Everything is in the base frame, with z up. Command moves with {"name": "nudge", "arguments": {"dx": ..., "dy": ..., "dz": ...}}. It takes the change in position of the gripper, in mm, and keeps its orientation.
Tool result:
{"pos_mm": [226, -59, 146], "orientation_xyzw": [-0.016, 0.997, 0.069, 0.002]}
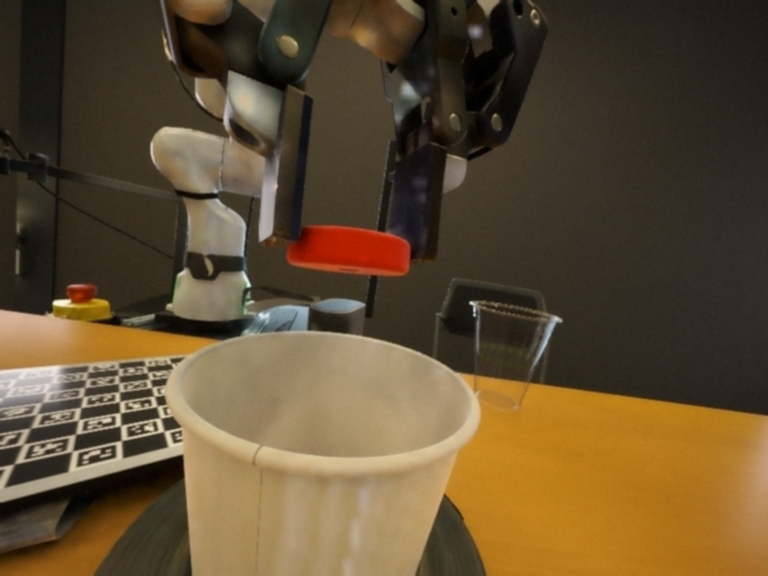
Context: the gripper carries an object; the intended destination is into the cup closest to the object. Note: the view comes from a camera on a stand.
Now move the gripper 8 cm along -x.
{"name": "nudge", "arguments": {"dx": -80, "dy": 0, "dz": 0}}

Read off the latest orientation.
[-0.016, 0.997, 0.069, 0.002]

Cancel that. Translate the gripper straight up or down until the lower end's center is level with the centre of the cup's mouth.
{"name": "nudge", "arguments": {"dx": 0, "dy": 0, "dz": -33}}
